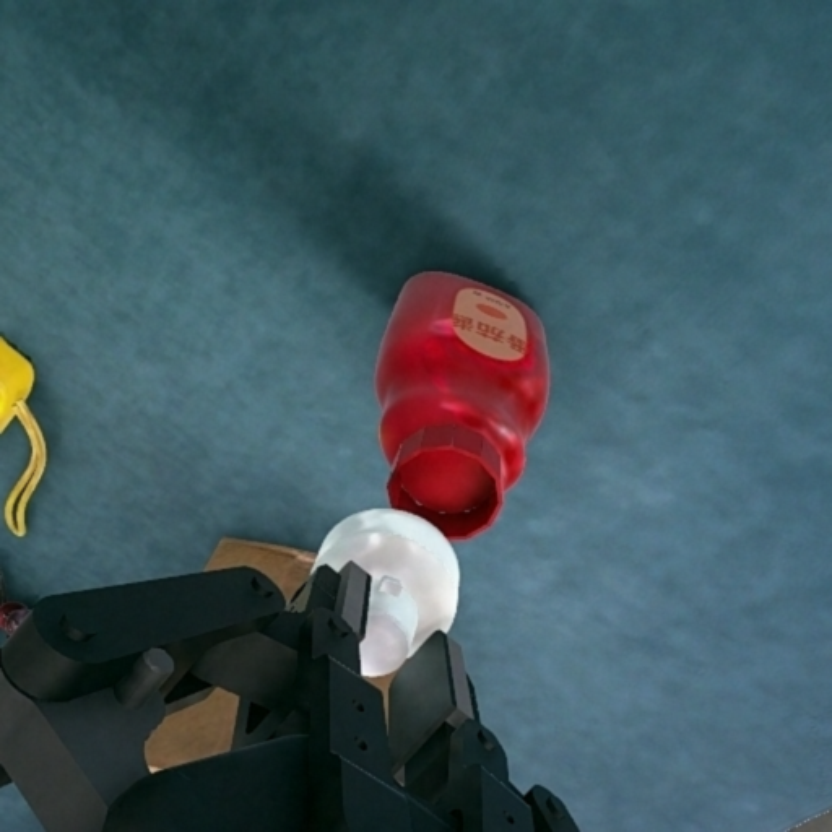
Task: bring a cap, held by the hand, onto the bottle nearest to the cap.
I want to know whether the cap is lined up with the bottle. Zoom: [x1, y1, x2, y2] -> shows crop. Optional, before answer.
[240, 350, 560, 670]
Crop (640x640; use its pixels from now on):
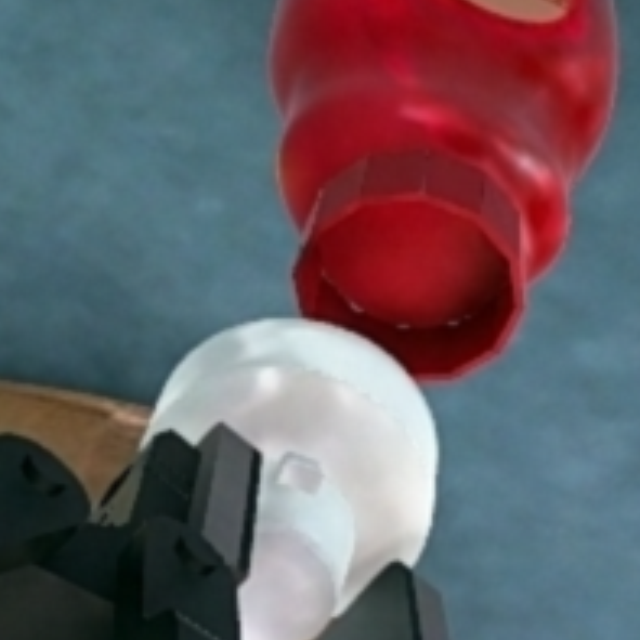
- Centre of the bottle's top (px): (408, 292)
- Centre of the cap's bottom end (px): (295, 442)
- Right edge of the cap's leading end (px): (435, 469)
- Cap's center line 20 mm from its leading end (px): (275, 524)
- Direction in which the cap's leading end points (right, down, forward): [0.10, -0.36, 0.93]
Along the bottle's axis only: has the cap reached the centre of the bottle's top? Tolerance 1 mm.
No
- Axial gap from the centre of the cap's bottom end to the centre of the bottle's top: 21 mm
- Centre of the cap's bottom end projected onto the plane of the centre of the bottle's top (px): (314, 355)
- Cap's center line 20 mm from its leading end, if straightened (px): (274, 539)
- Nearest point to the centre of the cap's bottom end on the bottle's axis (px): (396, 377)
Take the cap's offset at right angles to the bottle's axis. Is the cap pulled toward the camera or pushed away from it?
pushed
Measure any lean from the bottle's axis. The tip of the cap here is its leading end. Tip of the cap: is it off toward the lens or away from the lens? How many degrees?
Away from the lens, 7°
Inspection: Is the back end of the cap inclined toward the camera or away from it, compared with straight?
The back end is inclined 7° toward the camera.
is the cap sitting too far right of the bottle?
no
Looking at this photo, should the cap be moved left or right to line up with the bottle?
It should be moved right.
